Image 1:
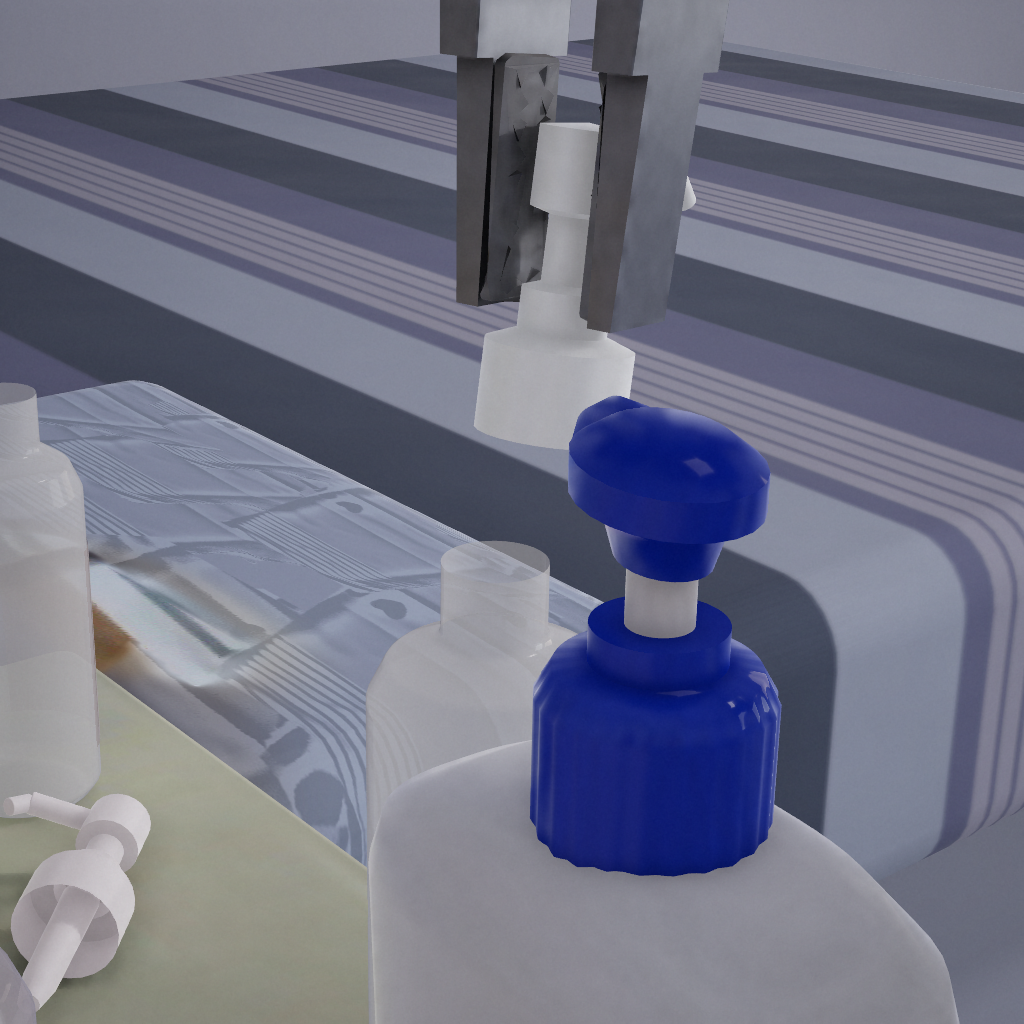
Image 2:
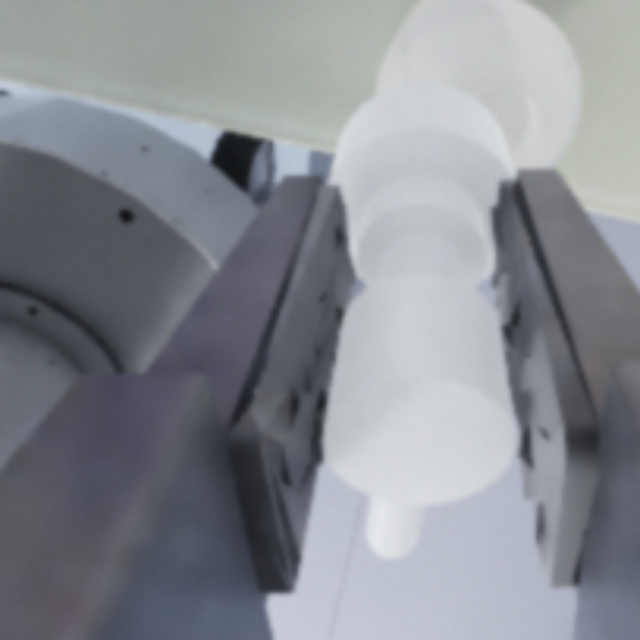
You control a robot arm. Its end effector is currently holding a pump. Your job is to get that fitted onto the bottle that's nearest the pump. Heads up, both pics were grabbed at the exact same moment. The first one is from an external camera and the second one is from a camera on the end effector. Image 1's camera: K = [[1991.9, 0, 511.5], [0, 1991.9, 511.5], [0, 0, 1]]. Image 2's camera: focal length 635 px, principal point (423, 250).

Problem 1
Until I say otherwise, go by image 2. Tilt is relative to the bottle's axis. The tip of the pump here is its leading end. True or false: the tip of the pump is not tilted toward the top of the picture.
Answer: False

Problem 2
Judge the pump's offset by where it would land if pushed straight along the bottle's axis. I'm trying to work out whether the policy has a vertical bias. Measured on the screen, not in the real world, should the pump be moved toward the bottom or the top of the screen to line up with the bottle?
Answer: Bottom

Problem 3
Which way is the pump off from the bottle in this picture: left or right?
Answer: left

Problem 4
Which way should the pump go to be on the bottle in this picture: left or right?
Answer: right
